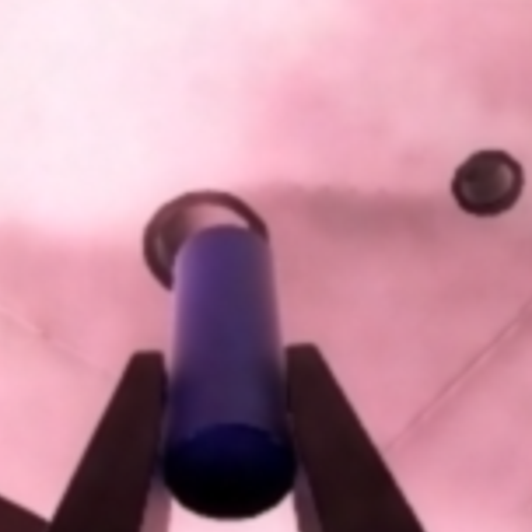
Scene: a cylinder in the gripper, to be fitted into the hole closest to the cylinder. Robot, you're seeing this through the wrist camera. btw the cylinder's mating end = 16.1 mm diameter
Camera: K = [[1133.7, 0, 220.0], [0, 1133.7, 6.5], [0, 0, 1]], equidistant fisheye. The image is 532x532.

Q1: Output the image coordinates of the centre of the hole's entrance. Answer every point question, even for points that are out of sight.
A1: [206, 247]
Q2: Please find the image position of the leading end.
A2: [225, 267]
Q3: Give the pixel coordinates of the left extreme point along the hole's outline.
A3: [156, 247]
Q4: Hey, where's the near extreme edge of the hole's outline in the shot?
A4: [206, 204]
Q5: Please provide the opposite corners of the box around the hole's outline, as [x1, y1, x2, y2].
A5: [156, 204, 255, 289]
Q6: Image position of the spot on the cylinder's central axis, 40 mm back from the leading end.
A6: [227, 426]
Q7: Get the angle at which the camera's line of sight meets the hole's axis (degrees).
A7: 31 deg
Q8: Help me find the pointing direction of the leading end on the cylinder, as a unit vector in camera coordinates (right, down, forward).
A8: [0.00, -0.30, 0.95]
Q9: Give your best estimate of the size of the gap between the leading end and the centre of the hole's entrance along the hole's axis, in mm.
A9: 16.8 mm
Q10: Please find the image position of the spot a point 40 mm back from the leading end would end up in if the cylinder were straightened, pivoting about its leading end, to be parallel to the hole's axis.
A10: [226, 430]
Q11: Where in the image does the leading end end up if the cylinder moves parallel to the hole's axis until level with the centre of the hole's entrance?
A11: [225, 216]
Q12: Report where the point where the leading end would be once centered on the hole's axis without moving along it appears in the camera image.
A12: [204, 300]
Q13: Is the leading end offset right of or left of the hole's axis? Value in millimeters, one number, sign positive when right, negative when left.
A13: 3.3
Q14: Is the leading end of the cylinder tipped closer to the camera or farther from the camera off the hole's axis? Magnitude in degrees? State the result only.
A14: Farther, 1 deg
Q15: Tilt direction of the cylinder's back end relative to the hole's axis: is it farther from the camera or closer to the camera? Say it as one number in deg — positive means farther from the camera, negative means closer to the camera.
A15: -1
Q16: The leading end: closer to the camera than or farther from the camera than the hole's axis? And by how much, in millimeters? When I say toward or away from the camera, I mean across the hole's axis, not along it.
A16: Closer, 6.3 mm
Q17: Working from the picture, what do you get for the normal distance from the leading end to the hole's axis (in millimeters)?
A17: 7.1 mm
